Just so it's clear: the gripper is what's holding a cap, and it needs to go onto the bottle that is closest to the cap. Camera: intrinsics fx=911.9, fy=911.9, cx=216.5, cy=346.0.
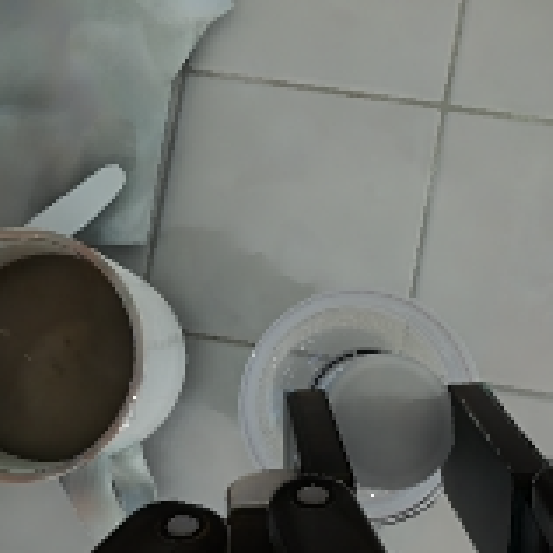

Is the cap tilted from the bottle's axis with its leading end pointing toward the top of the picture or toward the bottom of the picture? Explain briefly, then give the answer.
Leading end at (374, 424)
10 mm back along its center line: (385, 421)
If it were straight, that would be at (378, 426)
The difference has a component of 5.1 px toward the top of the picture
At about 5.5 px/mm, that's 5.1 / 5.5 = 0.9 mm
Its tail end leans asin(0.9 / 10) = 5° that way, so its leading end points toward the bottom of the picture
Answer: Down
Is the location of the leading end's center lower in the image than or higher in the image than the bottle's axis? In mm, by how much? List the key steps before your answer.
Leading end at (374, 424), bottle at (369, 411)
Gap along the axis ≈ 11.6 mm
Pushed straight on, it lands at (371, 421)
Its miss has a component of 9.9 px toward the bottom of the picture
Scale that way ≈ 4.87 px/mm
Offset = 9.9 / 4.87 = 2.0 mm
Answer: 2.0 mm lower
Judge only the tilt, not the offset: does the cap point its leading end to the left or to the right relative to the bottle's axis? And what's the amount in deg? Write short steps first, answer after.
Leading end at (374, 424)
10 mm back along its center line: (385, 421)
If it were straight, that would be at (378, 426)
The difference has a component of 7.7 px to the right
At about 5.56 px/mm, that's 7.7 / 5.56 = 1.4 mm
Its tail end leans asin(1.4 / 10) = 8° that way, so its leading end points to the left
Answer: 8° left
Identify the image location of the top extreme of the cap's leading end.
(373, 357)
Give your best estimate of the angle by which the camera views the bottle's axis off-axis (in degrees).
3
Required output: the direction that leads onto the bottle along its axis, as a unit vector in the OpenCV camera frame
[0.11, 0.04, 0.99]
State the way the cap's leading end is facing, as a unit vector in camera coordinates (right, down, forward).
[-0.03, 0.13, 0.99]
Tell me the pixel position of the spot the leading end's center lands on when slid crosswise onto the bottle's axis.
(372, 413)
